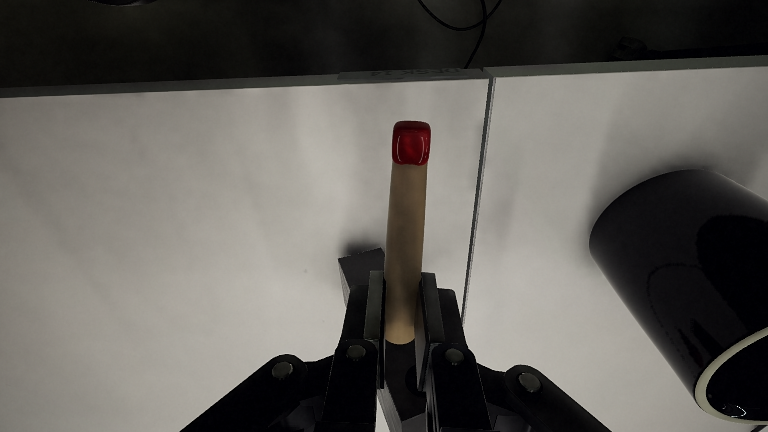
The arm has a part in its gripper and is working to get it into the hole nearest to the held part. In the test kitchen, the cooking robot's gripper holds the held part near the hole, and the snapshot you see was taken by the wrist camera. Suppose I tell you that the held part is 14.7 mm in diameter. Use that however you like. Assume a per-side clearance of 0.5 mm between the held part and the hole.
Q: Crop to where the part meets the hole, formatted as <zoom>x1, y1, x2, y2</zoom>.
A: <zoom>270, 180, 520, 430</zoom>
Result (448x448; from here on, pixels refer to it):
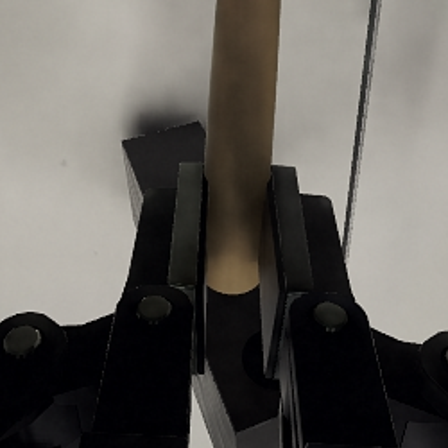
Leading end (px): (230, 268)
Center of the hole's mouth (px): (273, 358)
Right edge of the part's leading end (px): (263, 270)
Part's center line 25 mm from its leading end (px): (236, 182)
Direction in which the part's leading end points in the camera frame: [-0.03, 0.88, 0.48]
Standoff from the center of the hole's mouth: 26.6 mm
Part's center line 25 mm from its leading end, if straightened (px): (228, 189)
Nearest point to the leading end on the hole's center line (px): (276, 289)
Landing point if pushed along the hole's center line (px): (232, 337)
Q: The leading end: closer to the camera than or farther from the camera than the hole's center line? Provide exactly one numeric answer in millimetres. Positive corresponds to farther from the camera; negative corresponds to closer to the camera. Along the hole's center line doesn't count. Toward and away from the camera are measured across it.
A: 5.2
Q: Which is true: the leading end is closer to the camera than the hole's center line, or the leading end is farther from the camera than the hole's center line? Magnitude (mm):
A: 5.2 mm farther
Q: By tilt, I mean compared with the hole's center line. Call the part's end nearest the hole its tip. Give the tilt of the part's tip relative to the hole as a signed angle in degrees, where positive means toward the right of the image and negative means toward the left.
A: -3.7°
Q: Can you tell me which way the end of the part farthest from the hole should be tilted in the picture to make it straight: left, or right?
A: Left
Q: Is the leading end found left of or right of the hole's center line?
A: Left
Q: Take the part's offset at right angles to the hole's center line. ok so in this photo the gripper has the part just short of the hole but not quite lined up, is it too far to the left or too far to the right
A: too far to the left
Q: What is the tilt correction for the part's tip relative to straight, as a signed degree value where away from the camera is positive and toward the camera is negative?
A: +5.0°
